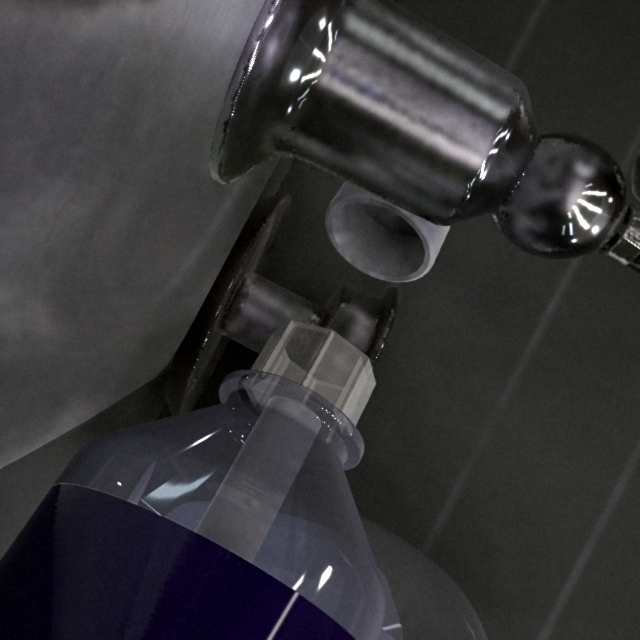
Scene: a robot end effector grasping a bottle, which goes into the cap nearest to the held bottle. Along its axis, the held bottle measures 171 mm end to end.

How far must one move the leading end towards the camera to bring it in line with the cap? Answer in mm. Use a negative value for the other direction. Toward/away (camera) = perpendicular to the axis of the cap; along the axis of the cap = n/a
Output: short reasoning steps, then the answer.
Leading end at [323, 358], cap at [377, 241]
Gap along the axis ≈ 34.5 mm
Pushed straight in, it lands at [403, 214]
Its miss has a component of 35.8 px nearer to the camera
Scale that way ≈ 3.36 px/mm
Offset = 35.8 / 3.36 = 10.7 mm
Answer: -10.7

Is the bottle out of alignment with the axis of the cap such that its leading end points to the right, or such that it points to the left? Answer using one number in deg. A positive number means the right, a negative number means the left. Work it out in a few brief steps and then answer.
Leading end at [323, 358]
30 mm back along its center line: [233, 524]
If it were straight, that would be at [232, 523]
The difference has a component of 1.7 px to the right
At about 7.15 px/mm, that's 1.7 / 7.15 = 0.2 mm
Its rear end leans asin(0.2 / 30) = 0° that way
Answer: 0

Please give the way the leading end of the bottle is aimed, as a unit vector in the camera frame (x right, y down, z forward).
[0.42, -0.75, 0.51]

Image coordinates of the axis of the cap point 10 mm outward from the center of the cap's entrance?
[356, 277]

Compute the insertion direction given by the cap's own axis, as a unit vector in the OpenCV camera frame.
[0.43, -0.75, 0.51]
